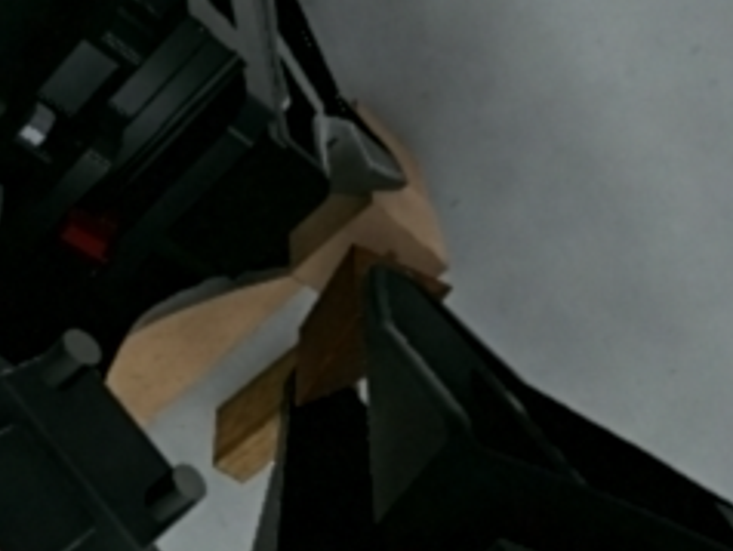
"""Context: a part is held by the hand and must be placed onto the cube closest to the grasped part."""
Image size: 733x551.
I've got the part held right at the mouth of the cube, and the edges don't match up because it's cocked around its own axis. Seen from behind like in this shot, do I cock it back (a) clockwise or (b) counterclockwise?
a
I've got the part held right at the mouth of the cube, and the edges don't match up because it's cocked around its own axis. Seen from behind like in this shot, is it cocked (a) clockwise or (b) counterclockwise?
b
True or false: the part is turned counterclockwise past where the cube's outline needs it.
True
